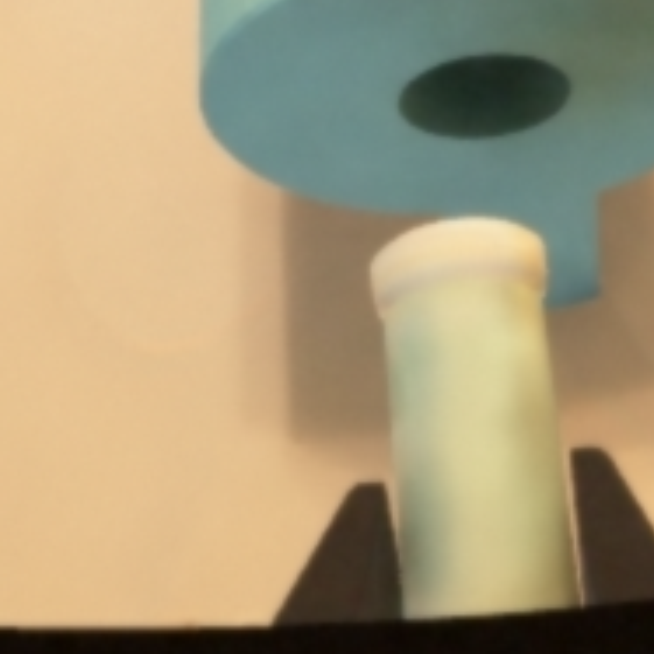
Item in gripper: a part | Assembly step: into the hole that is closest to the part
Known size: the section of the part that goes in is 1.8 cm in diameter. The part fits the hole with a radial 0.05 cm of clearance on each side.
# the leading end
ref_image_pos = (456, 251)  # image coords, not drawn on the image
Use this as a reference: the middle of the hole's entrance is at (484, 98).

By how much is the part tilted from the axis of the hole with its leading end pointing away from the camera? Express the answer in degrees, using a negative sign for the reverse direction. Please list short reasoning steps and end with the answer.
If it were straight, the part would be seen about 67° from end-on
It's seen about 67° from end-on
Its rear end leans 67 - 67 = 0°
=> 0
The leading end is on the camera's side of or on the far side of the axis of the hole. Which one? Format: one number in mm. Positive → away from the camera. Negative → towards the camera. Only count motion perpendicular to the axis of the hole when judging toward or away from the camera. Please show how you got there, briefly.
Leading end at (456, 251), hole at (484, 98)
Gap along the axis ≈ 16.6 mm
Pushed straight in, it lands at (444, 111)
Its miss has a component of 8.7 px away from the camera
Scale that way ≈ 4.34 px/mm
Offset = 8.7 / 4.34 = 2.0 mm
=> 2.0
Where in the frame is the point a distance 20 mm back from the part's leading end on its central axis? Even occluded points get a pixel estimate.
(475, 441)
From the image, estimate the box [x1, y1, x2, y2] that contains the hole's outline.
[397, 54, 570, 138]
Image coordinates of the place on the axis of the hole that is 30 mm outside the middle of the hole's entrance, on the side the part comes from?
(513, 364)
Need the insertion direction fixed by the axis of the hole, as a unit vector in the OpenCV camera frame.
[-0.09, -0.84, 0.53]
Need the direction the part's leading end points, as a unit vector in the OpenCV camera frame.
[-0.10, -0.84, 0.54]
